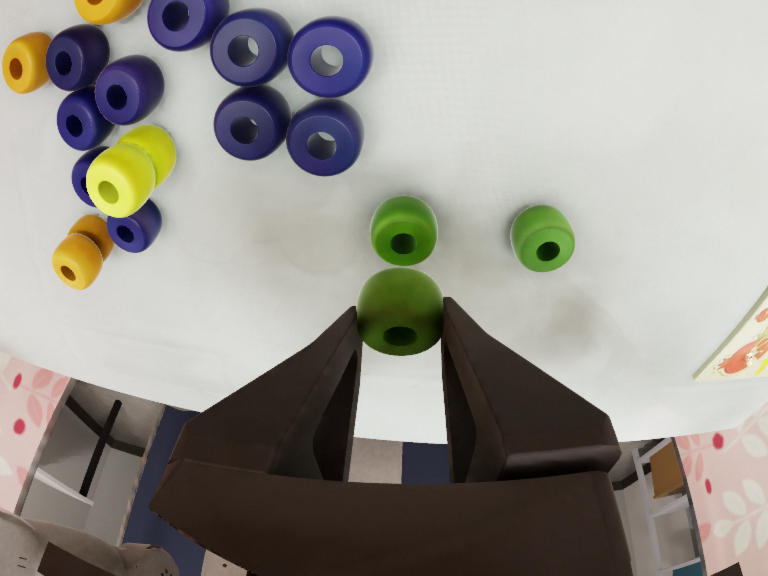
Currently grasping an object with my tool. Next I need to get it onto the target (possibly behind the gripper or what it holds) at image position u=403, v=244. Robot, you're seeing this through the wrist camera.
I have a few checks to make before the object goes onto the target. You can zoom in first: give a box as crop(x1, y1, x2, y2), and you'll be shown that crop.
crop(240, 110, 470, 340)
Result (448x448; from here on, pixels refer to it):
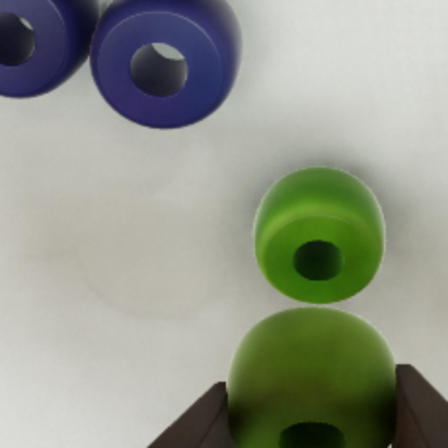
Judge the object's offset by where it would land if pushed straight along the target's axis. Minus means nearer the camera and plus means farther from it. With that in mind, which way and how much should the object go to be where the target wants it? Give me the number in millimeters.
+4 mm
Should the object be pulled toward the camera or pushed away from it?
pushed
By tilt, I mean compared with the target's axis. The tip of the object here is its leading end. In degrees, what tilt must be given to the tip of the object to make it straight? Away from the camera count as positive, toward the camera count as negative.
+5°
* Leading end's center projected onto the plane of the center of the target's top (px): [316, 244]
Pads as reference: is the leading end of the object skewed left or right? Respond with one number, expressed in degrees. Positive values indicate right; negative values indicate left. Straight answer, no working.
0
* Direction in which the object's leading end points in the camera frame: [0.04, -0.75, 0.66]
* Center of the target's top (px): [318, 261]
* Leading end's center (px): [313, 352]
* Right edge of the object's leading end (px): [388, 353]
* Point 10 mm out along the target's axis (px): [318, 292]
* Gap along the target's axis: 31 mm
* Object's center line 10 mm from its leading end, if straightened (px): [312, 395]
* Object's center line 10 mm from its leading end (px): [312, 398]
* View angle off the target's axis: 37 deg
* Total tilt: 5 deg
